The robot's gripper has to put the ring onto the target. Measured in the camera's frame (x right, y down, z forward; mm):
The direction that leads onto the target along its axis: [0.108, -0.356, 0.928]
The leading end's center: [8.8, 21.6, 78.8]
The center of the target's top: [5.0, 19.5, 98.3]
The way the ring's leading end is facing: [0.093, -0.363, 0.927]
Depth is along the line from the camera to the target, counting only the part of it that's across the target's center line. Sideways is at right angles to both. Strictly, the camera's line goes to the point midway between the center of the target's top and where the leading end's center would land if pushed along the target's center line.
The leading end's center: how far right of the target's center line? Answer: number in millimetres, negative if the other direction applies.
6
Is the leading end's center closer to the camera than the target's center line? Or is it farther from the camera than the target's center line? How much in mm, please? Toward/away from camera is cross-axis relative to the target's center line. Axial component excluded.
closer, 5 mm
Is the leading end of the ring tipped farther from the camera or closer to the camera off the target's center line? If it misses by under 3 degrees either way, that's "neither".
neither
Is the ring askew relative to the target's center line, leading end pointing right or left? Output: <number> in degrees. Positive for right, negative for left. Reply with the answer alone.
-1
